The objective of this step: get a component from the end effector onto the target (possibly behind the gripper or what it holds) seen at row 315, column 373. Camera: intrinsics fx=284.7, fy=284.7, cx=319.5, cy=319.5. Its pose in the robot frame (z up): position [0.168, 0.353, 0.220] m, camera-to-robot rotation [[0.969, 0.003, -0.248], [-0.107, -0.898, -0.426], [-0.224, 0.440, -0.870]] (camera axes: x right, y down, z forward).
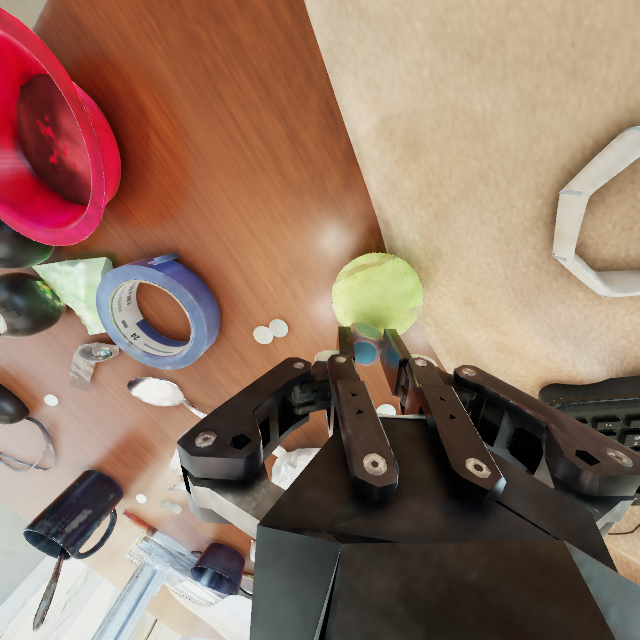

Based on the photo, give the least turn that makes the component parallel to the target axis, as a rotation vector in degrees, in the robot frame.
[1, -12, 0]
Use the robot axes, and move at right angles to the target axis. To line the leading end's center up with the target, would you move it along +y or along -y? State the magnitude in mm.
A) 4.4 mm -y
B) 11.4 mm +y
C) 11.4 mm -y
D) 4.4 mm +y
B
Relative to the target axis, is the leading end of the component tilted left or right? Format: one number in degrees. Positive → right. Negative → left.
-11
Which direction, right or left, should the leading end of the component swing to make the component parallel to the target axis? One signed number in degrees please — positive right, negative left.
11
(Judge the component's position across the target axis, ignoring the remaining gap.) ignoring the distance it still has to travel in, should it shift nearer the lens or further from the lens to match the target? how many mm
nearer the lens, 12.6 mm
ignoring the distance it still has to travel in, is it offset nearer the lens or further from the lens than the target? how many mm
further from the lens, 12.6 mm
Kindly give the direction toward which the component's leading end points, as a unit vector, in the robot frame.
[-0.20, -0.02, -0.98]
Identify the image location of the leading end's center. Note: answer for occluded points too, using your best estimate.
[361, 335]
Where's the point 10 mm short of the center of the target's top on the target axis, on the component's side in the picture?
[372, 322]
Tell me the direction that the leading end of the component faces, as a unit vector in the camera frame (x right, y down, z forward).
[0.03, -0.41, 0.91]
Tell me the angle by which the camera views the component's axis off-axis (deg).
28°
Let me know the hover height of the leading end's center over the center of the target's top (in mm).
5.6 mm
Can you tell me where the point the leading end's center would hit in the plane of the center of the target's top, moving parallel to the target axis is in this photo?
[362, 331]
